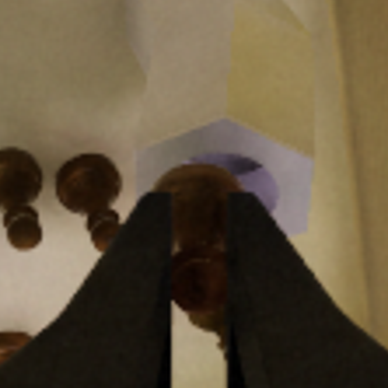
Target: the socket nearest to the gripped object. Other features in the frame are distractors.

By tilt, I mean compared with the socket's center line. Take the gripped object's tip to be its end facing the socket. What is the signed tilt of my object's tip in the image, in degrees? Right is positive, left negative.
-4°
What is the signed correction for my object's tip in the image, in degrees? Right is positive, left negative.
4°
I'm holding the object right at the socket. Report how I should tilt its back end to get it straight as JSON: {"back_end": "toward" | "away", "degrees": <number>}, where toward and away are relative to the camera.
{"back_end": "away", "degrees": 12}
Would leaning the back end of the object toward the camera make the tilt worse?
Yes
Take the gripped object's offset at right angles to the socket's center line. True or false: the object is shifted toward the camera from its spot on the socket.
True
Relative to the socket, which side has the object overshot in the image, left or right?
Left
